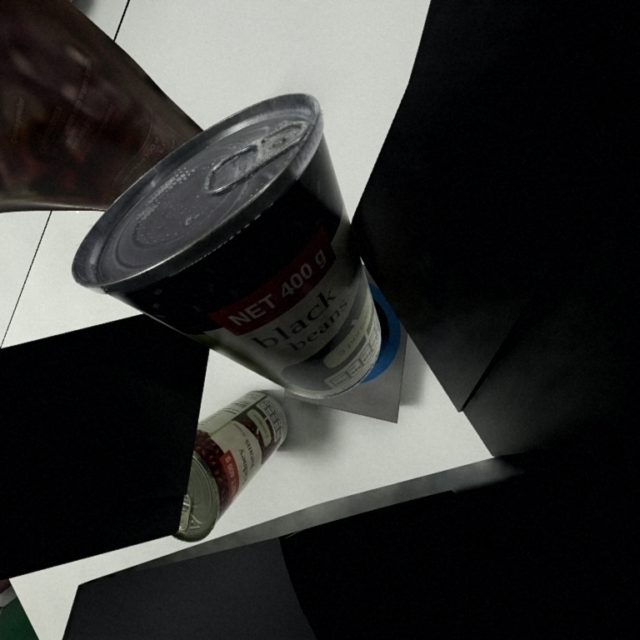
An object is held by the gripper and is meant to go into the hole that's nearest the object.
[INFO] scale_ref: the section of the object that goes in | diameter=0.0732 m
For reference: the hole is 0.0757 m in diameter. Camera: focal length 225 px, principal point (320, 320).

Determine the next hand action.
Swing the object's rear end 6° right and 33° down in the image, pivoting on its leading end. Shift the object 1.1 mm right. Then slide it straight in.
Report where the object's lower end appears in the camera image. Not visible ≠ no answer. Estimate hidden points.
(323, 341)
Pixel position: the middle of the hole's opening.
(343, 331)
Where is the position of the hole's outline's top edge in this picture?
(343, 287)
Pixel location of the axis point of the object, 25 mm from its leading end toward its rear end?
(308, 322)
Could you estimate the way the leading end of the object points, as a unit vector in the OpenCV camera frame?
[0.35, 0.49, 0.79]
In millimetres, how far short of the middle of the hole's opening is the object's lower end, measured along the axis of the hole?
Hard to tell when looking along the axis: probably 44 to 65 mm. A side view would settle it.
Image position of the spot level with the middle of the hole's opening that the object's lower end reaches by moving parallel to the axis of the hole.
(342, 331)
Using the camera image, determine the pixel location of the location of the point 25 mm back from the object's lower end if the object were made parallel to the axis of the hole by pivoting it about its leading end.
(310, 348)
